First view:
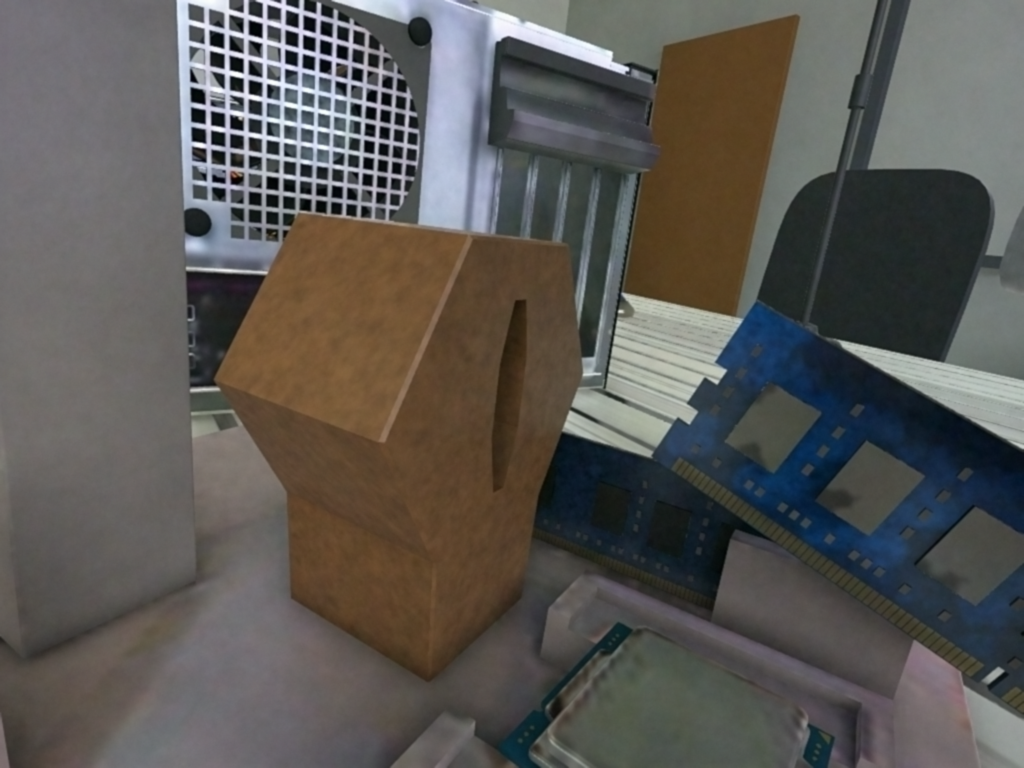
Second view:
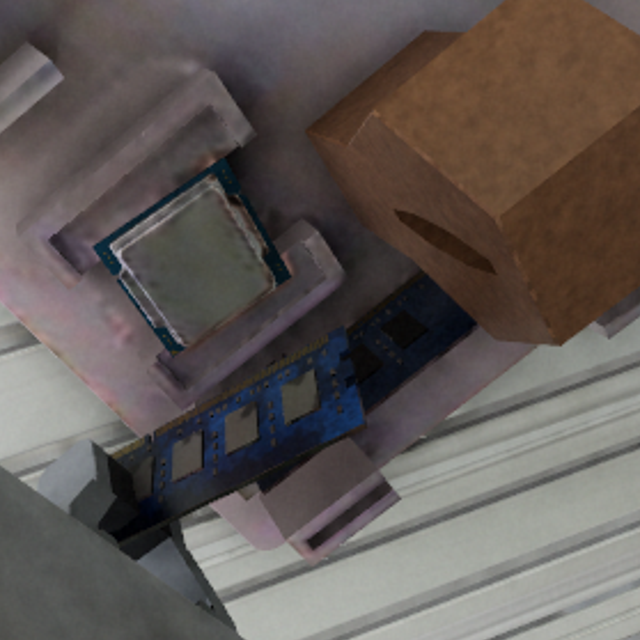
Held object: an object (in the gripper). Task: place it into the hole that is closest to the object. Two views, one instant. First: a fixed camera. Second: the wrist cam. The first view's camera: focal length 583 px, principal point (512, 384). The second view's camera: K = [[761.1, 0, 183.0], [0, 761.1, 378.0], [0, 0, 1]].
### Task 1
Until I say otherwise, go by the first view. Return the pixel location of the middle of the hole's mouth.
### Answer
(509, 399)
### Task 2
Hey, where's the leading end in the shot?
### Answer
(700, 382)
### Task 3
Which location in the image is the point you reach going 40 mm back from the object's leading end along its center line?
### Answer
(955, 543)
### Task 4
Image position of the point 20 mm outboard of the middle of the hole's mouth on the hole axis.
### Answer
(612, 428)
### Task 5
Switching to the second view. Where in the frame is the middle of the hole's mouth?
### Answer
(440, 239)
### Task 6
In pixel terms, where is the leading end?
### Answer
(354, 372)
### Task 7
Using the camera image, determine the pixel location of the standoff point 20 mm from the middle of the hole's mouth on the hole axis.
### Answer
(362, 300)
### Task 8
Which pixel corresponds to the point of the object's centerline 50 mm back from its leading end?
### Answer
(164, 472)
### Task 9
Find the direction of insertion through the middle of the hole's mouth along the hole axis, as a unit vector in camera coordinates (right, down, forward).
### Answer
[0.78, -0.62, -0.09]
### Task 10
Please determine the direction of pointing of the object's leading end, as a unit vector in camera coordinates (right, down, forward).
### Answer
[0.78, -0.45, -0.43]
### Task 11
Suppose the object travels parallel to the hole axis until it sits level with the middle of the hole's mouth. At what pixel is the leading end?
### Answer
(478, 275)
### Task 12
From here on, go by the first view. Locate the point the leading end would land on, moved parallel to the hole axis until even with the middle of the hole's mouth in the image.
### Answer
(532, 343)
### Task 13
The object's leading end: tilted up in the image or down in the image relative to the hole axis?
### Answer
Up
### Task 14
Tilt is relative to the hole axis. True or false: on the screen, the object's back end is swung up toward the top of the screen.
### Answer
False
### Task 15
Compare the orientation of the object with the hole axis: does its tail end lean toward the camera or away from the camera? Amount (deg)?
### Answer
Away, 10 deg
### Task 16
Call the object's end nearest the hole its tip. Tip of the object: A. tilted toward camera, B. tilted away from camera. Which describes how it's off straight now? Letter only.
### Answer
A
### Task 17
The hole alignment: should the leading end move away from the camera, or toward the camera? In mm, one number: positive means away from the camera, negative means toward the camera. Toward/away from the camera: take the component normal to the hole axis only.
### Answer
-3.2
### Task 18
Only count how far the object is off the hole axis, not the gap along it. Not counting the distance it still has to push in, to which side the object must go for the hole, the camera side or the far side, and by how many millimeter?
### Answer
To the camera side, 3.2 mm.
